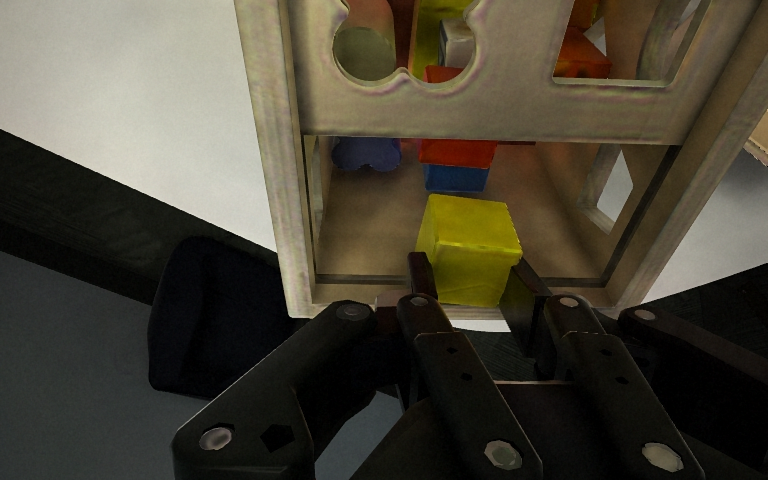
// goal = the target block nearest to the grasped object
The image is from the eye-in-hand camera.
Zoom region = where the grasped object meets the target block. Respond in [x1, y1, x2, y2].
[360, 120, 600, 360]
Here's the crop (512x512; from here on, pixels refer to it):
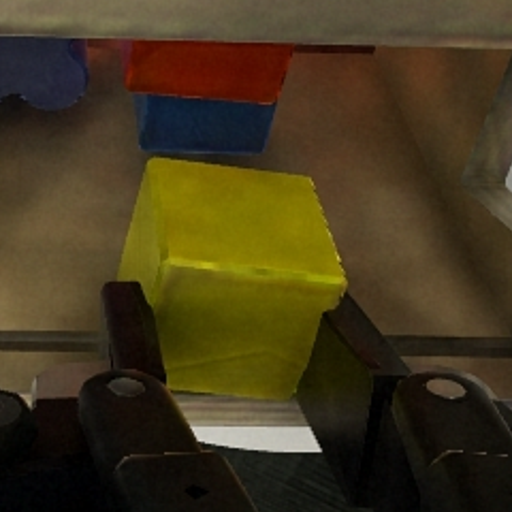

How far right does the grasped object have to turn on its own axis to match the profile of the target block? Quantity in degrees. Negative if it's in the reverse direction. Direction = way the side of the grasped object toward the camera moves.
-6

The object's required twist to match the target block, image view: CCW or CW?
CCW

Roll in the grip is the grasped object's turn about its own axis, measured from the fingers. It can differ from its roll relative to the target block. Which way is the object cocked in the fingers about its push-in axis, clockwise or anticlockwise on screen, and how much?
clockwise, 7°

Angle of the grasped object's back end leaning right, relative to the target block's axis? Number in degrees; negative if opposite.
0

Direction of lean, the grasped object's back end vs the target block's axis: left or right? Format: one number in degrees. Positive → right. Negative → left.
0

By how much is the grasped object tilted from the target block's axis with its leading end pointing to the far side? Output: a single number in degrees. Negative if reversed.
0

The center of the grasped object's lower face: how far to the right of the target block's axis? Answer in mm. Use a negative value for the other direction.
-5.9

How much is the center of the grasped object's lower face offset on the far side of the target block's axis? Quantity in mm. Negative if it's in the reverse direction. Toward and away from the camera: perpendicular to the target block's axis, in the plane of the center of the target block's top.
-2.7

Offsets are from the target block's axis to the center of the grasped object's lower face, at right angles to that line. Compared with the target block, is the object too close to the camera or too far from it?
Too close

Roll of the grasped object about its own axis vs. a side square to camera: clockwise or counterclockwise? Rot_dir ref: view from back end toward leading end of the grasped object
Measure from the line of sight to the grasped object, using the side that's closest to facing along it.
clockwise

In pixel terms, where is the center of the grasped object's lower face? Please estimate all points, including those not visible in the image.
(210, 228)

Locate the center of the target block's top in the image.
(212, 101)

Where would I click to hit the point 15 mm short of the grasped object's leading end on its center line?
(221, 284)

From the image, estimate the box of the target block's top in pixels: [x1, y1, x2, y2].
[138, 38, 293, 158]

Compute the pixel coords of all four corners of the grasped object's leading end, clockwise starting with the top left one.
(148, 153), (315, 174), (264, 295), (114, 278)

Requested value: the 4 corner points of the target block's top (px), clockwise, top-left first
(154, 38), (293, 45), (264, 158), (138, 152)

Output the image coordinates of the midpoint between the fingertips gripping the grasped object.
(216, 331)

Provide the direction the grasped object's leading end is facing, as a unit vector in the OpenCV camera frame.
[0.00, -0.66, 0.75]

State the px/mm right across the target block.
4.6

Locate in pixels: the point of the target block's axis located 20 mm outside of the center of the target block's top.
(225, 154)

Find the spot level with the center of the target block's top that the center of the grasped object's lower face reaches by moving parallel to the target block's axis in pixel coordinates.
(184, 97)
